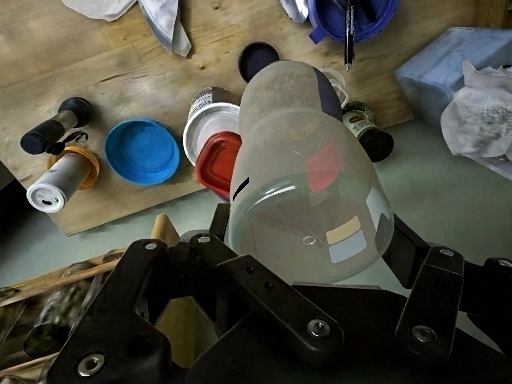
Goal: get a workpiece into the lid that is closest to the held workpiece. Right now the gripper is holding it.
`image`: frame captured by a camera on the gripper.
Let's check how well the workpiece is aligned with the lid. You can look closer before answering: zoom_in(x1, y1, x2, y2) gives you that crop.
zoom_in(240, 0, 490, 250)
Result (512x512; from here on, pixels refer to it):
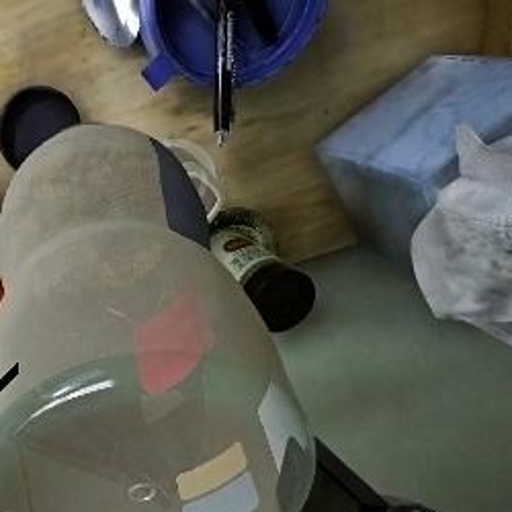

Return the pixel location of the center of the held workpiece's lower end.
(89,184)

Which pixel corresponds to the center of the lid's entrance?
(40,134)

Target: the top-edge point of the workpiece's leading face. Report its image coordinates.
(93,121)

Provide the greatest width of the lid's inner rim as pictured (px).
86

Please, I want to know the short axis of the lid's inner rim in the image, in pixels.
78

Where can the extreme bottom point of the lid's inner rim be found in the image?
(39,175)

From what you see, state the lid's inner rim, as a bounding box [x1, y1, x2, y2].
[0, 90, 78, 175]

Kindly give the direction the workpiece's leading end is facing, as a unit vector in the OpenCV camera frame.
[0.01, -0.67, 0.74]

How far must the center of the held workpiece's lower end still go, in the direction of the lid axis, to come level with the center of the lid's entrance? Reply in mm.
Can't tell exactly when looking along the axis: about 175 to 225 mm. A look from the side would help.

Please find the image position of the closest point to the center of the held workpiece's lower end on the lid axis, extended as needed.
(99,192)

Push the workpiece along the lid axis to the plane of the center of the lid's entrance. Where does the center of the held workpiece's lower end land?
(33,129)

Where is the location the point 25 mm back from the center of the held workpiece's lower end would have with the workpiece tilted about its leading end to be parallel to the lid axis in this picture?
(102,196)

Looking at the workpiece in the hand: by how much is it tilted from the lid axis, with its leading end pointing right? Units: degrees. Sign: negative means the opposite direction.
8

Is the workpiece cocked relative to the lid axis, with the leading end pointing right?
yes

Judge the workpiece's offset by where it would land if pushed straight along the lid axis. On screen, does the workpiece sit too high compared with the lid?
Yes

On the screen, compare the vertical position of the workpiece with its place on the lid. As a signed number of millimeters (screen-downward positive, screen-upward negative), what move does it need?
+3.6 mm

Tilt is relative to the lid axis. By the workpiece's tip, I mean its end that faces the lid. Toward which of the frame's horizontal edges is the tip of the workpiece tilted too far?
Toward the top edge

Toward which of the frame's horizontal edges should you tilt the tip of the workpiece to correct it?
Toward the bottom edge
